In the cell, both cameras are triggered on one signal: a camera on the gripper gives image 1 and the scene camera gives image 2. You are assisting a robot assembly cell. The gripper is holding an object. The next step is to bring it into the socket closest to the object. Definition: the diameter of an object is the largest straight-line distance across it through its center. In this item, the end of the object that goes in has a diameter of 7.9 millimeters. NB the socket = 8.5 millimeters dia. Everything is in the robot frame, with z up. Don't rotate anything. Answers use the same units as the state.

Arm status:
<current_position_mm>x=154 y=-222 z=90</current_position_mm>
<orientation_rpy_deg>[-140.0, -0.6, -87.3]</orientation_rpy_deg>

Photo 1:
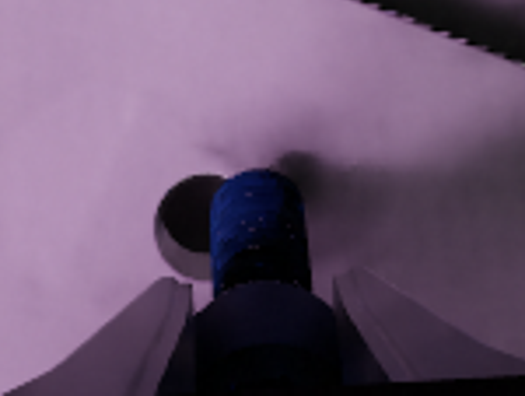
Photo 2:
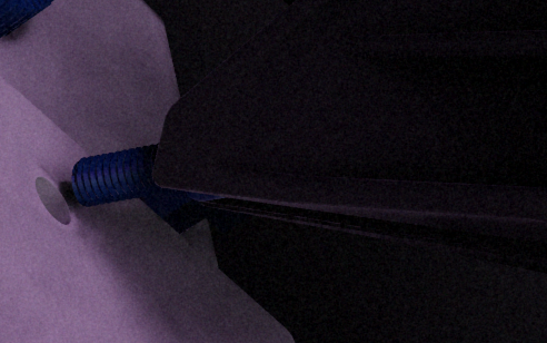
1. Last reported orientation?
[-140.0, -0.6, -87.3]
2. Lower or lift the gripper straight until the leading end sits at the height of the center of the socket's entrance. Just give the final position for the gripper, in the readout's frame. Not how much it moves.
x=154 y=-222 z=86
